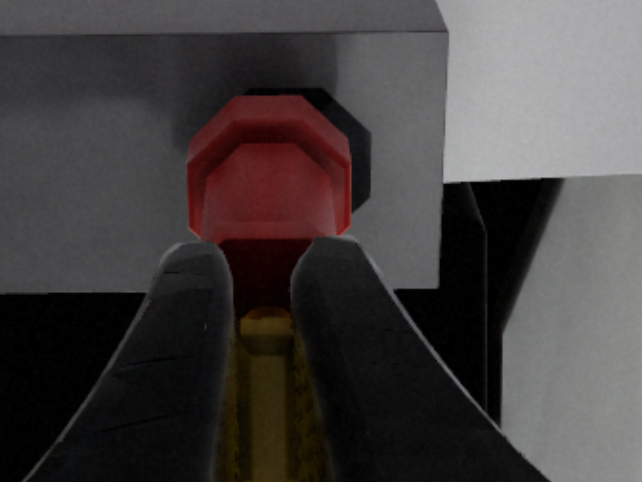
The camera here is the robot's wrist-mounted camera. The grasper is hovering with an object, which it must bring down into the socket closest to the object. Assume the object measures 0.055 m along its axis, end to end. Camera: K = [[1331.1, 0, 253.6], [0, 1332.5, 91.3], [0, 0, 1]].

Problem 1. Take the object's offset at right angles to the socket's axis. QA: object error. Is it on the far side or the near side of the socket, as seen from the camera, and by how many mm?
Near side, 2.9 mm
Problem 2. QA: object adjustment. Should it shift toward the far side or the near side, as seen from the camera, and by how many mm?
Far side, 2.9 mm
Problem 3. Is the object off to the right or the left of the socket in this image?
The left
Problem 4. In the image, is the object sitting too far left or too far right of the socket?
Left
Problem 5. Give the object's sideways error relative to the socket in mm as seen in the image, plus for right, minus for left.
-2.1 mm
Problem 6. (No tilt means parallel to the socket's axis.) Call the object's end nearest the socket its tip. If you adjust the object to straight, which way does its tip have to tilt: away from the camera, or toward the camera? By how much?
Toward the camera, 2.1 degrees
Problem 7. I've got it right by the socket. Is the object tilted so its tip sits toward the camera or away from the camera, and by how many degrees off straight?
Tip away from the camera, 2.1°
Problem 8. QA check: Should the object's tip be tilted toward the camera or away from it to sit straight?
The tip should be tilted 2.1° toward the camera.
